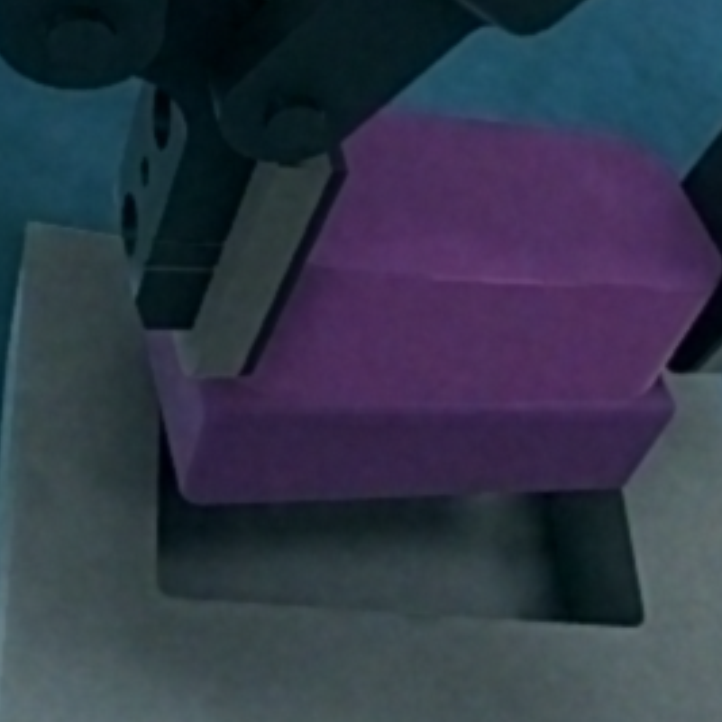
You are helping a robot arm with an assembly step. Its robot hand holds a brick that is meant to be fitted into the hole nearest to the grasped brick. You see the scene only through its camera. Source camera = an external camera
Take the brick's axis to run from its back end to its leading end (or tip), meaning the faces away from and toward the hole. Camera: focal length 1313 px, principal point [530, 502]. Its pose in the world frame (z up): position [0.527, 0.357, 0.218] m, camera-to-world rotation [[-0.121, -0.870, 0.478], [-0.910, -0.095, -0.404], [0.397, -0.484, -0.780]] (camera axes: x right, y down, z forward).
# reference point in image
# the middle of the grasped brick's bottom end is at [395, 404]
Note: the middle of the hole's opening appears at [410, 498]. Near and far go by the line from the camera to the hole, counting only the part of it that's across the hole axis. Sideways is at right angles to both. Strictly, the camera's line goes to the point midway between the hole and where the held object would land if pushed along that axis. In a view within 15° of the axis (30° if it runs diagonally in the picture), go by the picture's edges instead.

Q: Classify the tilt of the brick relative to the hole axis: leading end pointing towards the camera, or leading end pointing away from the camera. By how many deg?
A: 6° towards

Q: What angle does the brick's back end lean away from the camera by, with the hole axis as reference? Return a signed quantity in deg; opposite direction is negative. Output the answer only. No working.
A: 6

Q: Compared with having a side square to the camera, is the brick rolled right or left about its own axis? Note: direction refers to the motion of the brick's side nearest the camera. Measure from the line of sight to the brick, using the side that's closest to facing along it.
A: Right

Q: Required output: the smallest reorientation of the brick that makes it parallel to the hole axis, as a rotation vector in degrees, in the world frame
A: [0, -8, 0]

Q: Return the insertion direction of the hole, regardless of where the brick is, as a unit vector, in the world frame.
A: [0.00, 0.00, -1.00]

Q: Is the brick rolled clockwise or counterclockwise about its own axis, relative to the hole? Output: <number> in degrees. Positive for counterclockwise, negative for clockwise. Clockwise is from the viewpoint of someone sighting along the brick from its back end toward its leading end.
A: 9

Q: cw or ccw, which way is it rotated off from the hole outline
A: ccw

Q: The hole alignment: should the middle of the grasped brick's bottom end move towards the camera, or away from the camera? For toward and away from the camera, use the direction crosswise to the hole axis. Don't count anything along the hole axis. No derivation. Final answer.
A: Towards

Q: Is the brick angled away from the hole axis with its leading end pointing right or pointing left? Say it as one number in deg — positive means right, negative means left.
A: 4
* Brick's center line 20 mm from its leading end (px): [441, 304]
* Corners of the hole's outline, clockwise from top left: [159, 359], [610, 420], [647, 628], [155, 596]
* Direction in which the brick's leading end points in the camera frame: [-0.37, 0.60, 0.71]
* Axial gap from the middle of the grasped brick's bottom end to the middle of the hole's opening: 3.4 mm
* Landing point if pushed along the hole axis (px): [387, 417]
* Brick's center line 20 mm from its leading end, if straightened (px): [444, 320]
